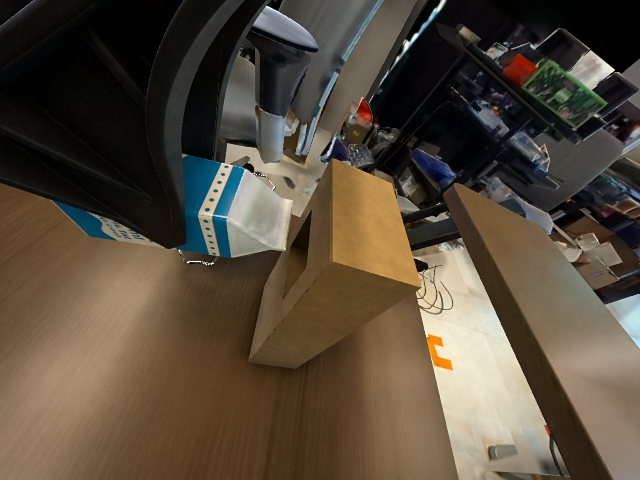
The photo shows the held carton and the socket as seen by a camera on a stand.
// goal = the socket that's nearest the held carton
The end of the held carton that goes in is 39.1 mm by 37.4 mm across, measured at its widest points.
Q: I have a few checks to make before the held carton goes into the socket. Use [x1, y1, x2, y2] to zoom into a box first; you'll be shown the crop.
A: [90, 150, 350, 410]
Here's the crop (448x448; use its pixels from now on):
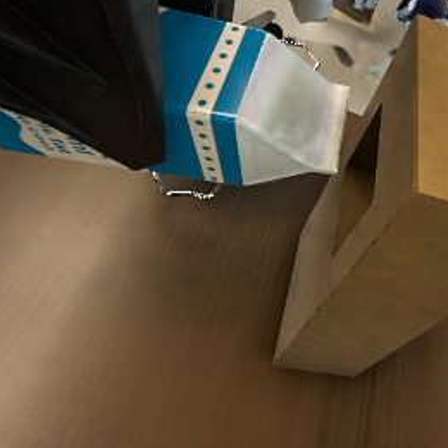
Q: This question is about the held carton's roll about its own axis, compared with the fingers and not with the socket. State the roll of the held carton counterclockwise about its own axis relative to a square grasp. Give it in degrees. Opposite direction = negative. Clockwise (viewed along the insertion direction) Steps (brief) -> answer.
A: Across its leading end, its midline runs from [337, 173] to [350, 89]
Square in the fingers, that would run from [338, 169] to [349, 93]
So it's rolled about 7° clockwise
Answer: -7
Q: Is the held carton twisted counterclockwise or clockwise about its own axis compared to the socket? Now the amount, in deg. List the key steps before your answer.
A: Across its leading end, its midline runs from [337, 173] to [350, 89]
Matched to the socket, that would run from [338, 169] to [349, 93]
So it's rolled about 7° clockwise
Answer: 7° clockwise
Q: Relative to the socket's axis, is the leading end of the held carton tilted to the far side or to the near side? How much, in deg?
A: 6° to the near side
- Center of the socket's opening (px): [356, 180]
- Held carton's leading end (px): [344, 128]
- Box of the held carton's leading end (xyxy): [337, 86, 351, 175]
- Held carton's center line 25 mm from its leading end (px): [271, 114]
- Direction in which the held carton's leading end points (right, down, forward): [0.97, 0.18, 0.18]
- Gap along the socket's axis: 7.1 mm
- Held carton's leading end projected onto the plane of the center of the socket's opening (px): [363, 134]
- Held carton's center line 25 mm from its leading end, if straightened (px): [273, 105]
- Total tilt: 9°
